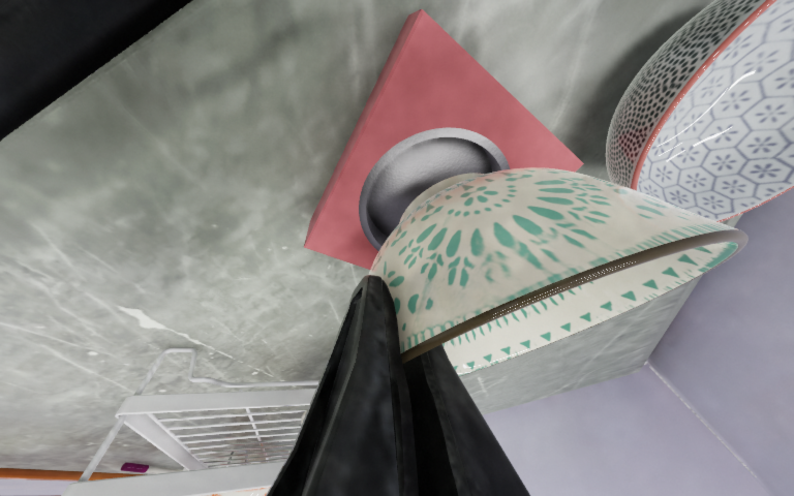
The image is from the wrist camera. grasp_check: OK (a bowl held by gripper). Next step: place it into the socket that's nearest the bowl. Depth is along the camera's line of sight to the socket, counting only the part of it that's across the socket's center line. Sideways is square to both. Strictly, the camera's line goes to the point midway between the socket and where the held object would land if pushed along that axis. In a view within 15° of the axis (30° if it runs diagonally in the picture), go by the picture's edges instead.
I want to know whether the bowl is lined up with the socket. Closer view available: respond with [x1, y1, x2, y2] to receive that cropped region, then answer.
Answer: [180, 0, 620, 440]
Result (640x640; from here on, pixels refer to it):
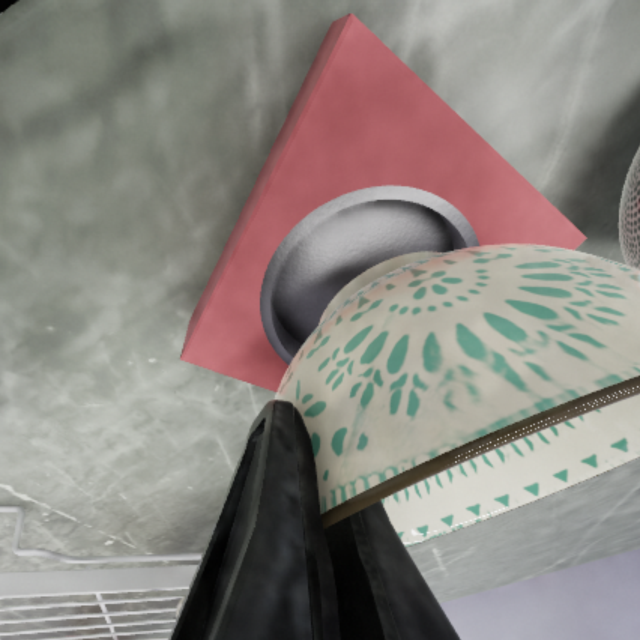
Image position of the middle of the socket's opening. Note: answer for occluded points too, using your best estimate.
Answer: (372, 306)
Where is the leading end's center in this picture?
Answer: (391, 316)
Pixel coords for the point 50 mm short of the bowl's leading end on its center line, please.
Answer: (468, 453)
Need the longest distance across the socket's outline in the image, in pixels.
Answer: 210 px
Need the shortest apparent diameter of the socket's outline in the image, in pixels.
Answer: 170 px
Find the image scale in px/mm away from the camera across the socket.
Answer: 2.0
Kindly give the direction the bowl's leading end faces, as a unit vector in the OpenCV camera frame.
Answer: [-0.28, -0.79, 0.55]
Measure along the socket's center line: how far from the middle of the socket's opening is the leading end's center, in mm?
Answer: 20.9 mm
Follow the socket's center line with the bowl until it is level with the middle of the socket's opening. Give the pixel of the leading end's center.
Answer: (375, 286)
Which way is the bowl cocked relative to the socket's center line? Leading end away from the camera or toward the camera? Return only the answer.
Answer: Toward
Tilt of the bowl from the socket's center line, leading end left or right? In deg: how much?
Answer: Left, 1 deg
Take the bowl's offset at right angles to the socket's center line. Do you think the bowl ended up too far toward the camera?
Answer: Yes
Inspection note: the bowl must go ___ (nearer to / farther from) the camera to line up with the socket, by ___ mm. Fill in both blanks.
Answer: Farther from, 7.4 mm
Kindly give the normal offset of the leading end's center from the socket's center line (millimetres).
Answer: 8.7 mm
